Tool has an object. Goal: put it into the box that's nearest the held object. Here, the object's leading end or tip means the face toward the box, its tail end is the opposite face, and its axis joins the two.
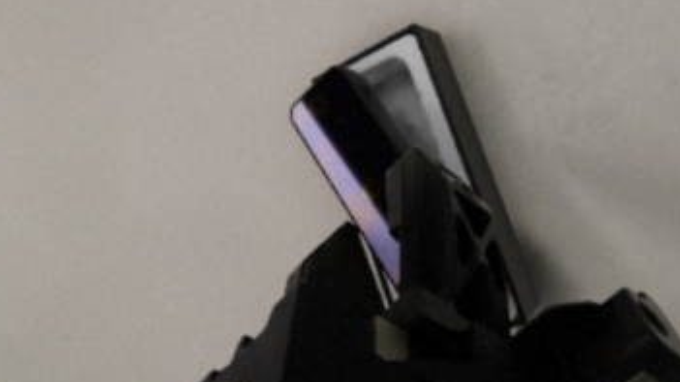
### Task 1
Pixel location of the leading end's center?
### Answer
(403, 191)
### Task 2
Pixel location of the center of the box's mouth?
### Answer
(409, 190)
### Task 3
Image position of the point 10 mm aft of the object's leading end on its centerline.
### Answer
(389, 192)
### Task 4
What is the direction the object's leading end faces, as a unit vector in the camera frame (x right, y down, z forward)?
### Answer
[0.45, 0.03, 0.89]
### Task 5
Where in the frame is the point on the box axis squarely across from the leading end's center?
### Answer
(402, 192)
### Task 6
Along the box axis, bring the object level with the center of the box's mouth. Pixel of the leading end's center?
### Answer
(410, 189)
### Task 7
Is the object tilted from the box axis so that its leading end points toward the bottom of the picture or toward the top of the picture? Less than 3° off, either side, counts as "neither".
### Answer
down
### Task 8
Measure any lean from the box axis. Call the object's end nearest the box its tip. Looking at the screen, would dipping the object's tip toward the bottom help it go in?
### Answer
No
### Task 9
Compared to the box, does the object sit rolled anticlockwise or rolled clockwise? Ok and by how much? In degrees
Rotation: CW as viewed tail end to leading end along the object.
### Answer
17.6° anticlockwise
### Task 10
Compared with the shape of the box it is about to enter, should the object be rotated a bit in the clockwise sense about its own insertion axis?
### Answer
Yes
